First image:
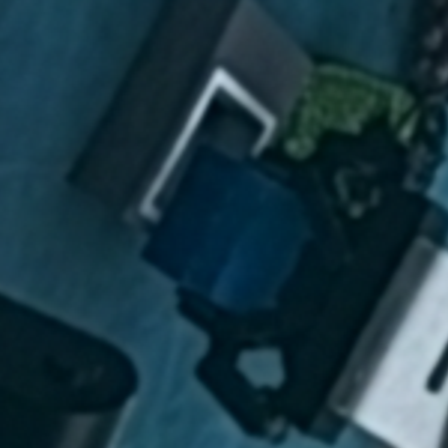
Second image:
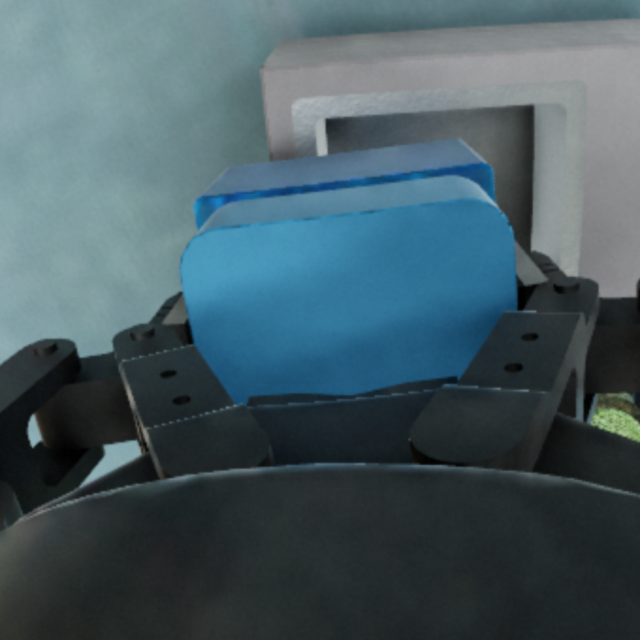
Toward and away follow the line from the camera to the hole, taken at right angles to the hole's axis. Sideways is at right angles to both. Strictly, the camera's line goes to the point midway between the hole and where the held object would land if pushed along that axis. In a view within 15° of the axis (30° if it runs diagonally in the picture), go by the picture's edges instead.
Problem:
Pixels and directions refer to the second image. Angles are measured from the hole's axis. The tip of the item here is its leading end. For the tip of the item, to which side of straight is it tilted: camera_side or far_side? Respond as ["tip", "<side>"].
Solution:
["tip", "far_side"]
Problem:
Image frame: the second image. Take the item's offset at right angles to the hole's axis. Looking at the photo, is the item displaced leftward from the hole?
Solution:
Yes
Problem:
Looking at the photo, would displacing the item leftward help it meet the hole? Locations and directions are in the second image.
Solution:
No
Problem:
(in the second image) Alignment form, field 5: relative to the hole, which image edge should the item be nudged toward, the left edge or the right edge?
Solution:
Right edge
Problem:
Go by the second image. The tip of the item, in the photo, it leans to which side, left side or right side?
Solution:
left
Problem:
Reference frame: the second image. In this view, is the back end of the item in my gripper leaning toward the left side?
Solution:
No
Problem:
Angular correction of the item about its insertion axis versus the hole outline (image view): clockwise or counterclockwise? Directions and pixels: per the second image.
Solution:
clockwise
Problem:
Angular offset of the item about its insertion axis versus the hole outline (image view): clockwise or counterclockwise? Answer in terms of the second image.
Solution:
counterclockwise
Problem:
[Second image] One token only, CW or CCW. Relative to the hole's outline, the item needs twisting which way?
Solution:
CW
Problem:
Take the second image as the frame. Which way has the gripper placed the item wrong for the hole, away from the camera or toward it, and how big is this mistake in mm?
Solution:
Away from the camera, 4.0 mm.
